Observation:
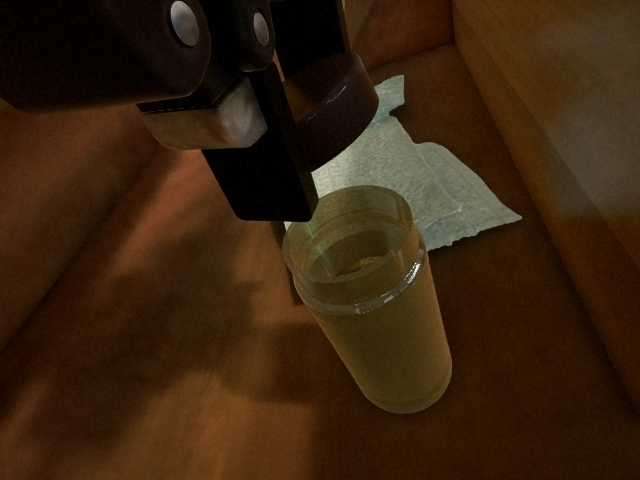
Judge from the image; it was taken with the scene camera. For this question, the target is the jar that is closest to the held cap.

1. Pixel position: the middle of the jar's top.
(343, 228)
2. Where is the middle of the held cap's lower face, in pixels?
(308, 136)
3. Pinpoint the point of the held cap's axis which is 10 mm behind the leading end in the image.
(290, 106)
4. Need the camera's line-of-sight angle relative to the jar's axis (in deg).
49.7°
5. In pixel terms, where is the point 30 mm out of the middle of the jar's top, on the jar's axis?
(306, 136)
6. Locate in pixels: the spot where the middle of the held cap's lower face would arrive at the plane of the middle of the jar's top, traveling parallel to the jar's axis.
(330, 191)
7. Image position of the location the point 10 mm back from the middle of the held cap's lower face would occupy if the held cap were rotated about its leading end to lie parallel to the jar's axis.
(296, 104)
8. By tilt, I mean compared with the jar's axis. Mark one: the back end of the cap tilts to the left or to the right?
left
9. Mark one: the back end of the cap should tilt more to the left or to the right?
right
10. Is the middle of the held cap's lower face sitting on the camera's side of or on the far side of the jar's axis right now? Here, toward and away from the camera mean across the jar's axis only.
far side
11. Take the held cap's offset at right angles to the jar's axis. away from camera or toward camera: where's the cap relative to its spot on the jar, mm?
away from camera, 19.5 mm
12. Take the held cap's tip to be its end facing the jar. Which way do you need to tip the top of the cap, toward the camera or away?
toward
